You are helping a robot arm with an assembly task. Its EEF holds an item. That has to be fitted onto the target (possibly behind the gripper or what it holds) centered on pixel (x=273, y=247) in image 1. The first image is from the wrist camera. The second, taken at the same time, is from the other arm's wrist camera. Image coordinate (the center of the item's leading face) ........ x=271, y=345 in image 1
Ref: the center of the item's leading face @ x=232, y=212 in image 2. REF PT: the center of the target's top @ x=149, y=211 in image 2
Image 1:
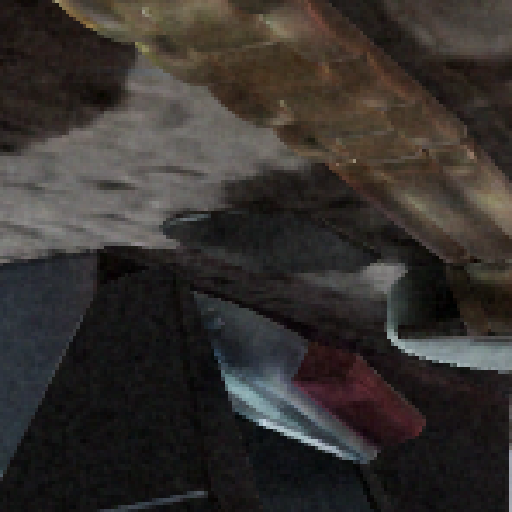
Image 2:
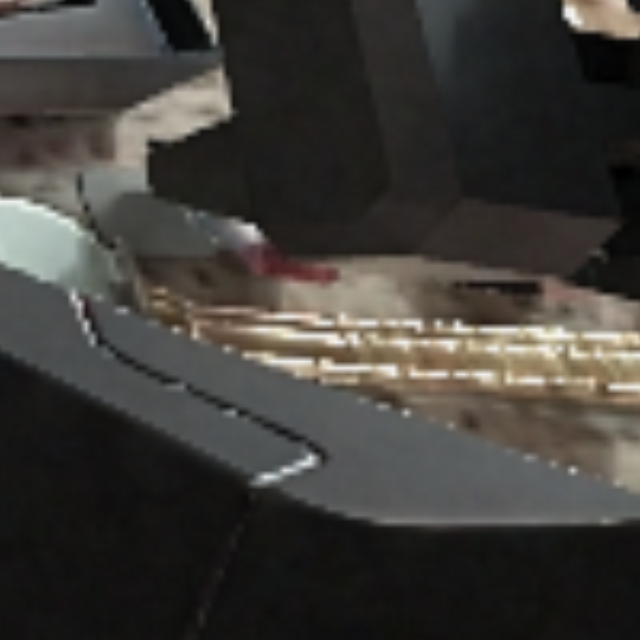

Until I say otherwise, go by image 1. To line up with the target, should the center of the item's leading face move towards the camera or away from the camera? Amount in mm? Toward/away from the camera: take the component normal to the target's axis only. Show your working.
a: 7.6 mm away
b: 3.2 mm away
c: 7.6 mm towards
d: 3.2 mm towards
Image 1: leading end at x=271, y=345, target at x=273, y=247
Image 2: leading end at x=232, y=212, target at x=149, y=211
Let g be the gap along the axis, d the offset away from image 1's camera, and s the offset to the right in image 1
s ≈ 0.5 mm
In image 1 it looks 12.3 mm out along the axis: 0.97 g + 0.25 d = 12.3
In image 2 it looks 6.4 mm across the axis (down is positive): -0.8 d + 0.59 s = 6.4
Solving: g = 14.6 mm, d = -7.6 mm
=> a

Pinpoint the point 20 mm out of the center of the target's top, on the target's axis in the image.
x=264, y=393

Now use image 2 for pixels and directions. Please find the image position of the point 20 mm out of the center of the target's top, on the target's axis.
x=215, y=186

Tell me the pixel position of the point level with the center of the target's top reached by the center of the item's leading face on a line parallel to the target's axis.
x=182, y=230

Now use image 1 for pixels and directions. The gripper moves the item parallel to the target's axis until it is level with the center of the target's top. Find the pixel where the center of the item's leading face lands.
x=277, y=232

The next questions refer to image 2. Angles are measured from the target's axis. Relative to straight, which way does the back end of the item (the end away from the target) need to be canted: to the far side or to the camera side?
Camera side

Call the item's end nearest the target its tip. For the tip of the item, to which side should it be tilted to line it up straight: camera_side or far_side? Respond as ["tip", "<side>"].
["tip", "far_side"]
